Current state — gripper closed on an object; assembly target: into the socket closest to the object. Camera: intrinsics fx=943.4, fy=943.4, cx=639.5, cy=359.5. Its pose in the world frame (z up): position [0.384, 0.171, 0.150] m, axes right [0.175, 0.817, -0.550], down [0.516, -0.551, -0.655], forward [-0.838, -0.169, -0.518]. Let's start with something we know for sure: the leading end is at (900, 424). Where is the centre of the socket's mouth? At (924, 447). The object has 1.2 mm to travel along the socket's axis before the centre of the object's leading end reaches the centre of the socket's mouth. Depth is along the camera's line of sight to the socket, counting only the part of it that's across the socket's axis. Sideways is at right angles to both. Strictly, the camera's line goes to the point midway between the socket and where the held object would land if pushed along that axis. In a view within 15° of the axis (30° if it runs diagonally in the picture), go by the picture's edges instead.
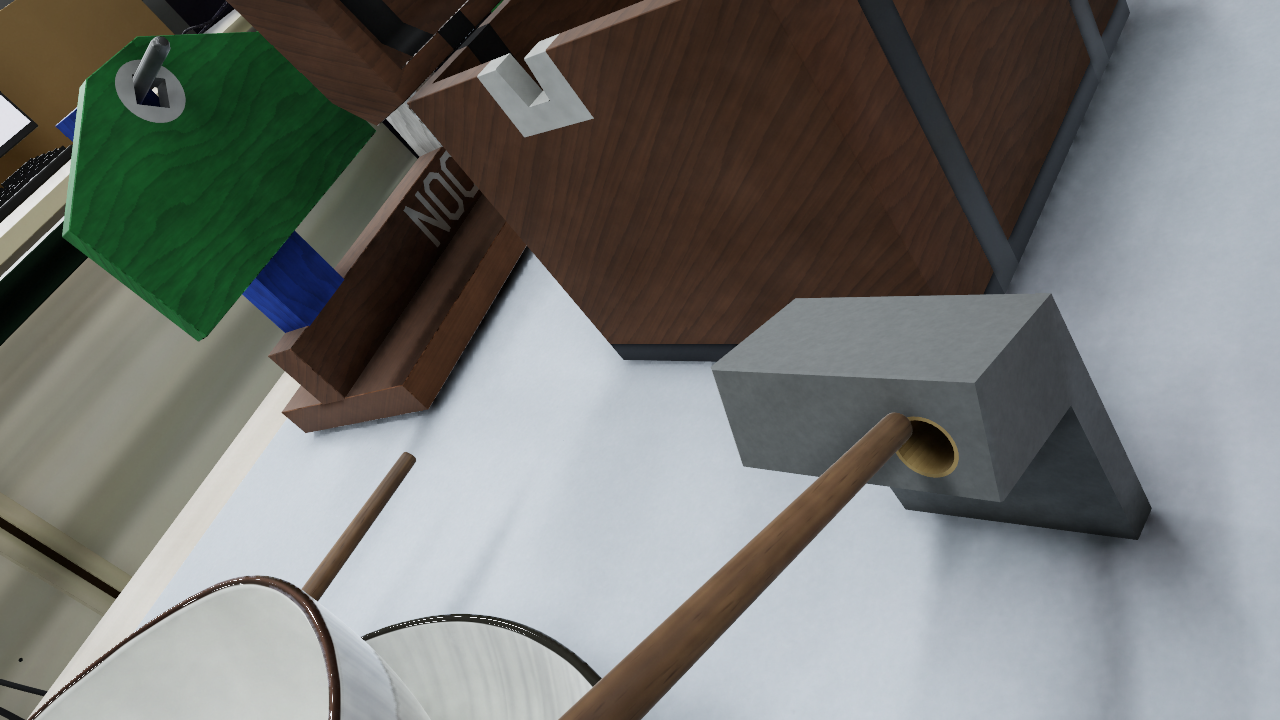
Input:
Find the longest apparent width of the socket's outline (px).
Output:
65 px
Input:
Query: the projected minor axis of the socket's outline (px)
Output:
46 px
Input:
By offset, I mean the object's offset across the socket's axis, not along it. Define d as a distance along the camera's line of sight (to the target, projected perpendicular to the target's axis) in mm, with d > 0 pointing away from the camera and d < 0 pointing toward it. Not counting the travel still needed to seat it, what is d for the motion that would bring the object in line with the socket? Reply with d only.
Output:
2
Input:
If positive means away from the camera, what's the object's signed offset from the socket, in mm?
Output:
-2 mm
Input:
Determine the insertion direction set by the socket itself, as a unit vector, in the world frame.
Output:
[-0.65, 0.67, -0.36]
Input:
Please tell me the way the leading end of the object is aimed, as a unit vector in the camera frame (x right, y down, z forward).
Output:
[0.65, -0.43, 0.63]
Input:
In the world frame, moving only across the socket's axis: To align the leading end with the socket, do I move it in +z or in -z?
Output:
-z
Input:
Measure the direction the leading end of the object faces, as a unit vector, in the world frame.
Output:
[-0.63, 0.66, -0.40]
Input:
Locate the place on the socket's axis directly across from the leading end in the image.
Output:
(920, 451)
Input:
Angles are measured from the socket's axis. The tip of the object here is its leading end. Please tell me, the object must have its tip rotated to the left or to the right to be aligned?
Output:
To the left.
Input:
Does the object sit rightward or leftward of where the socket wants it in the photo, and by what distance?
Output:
Leftward, 4 mm
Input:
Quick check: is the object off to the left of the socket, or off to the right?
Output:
It's off to the left.
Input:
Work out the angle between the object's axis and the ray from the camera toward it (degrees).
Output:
41°
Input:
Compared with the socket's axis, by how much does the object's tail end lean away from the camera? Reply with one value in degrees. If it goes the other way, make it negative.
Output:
-2
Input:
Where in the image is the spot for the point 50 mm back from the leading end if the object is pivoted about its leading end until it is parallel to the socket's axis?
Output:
(678, 669)
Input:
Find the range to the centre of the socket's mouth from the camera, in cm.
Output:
13.6 cm
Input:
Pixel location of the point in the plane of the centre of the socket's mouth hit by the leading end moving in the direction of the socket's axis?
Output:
(904, 419)
